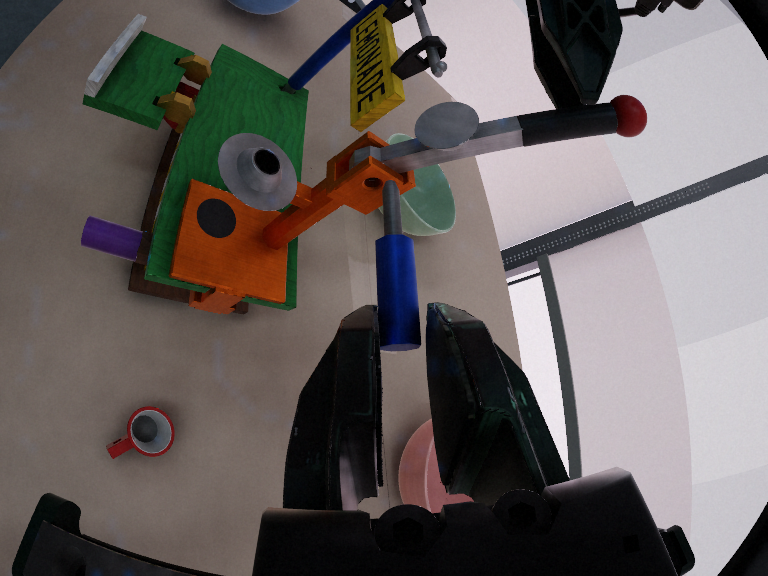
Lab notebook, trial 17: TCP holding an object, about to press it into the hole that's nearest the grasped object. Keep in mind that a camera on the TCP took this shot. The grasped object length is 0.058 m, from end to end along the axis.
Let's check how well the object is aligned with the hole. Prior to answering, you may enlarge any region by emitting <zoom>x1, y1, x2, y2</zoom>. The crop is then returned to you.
<zoom>320, 130, 480, 290</zoom>
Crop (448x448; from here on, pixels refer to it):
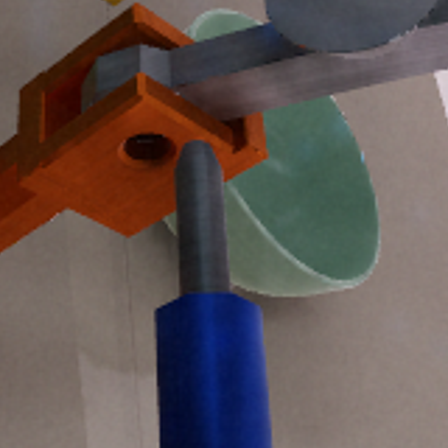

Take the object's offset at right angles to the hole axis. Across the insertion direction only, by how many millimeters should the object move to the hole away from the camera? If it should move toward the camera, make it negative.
+9.1 mm

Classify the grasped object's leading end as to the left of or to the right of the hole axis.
right

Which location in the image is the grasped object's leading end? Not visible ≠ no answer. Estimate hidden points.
x=196, y=147

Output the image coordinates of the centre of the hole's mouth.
x=147, y=150

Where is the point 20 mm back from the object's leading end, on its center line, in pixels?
x=205, y=283

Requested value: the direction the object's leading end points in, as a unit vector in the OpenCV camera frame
[-0.04, -0.94, 0.34]

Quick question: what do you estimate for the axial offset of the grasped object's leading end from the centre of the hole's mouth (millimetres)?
6.9

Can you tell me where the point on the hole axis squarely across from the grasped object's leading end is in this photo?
x=149, y=190

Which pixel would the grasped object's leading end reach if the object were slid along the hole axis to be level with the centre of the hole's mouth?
x=192, y=106
